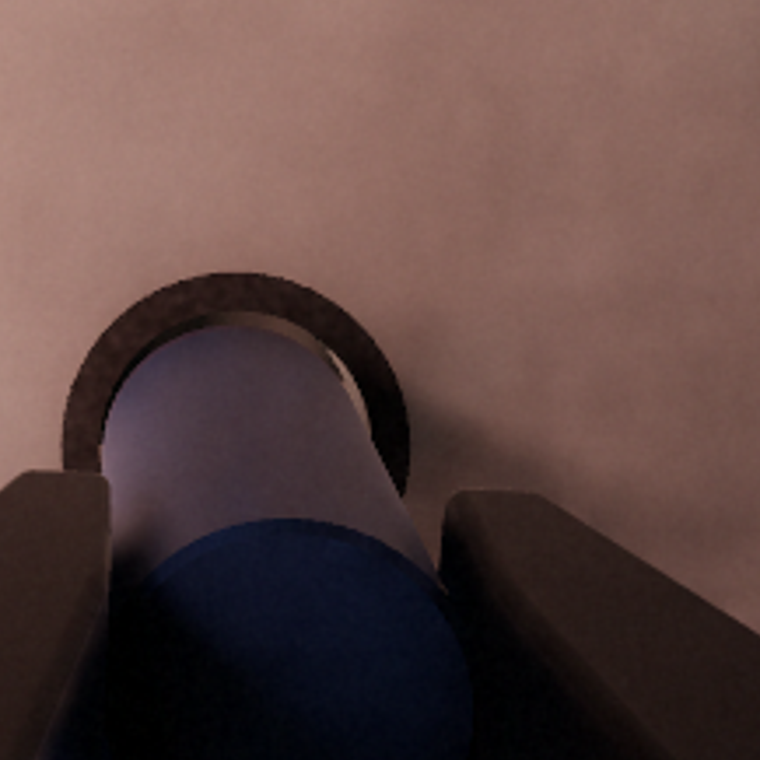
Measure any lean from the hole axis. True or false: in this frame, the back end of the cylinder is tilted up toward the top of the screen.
False

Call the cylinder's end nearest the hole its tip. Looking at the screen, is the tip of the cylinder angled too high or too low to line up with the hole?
Too high

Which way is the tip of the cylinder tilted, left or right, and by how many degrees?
Right, 2 degrees
